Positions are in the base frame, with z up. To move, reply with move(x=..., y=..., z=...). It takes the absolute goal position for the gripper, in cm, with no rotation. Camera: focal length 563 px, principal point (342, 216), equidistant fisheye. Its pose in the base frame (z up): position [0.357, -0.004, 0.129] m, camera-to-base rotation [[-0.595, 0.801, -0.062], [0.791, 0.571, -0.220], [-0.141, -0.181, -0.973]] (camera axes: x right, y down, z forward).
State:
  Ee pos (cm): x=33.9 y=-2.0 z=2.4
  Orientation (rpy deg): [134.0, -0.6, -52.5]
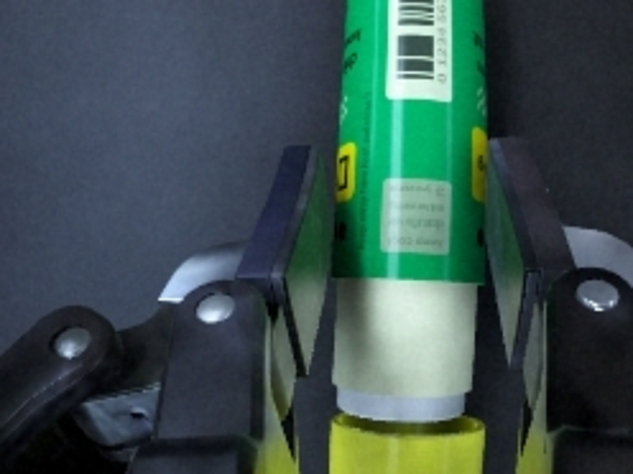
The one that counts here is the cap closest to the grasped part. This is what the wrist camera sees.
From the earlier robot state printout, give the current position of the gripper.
x=33.9 y=-2.0 z=2.4
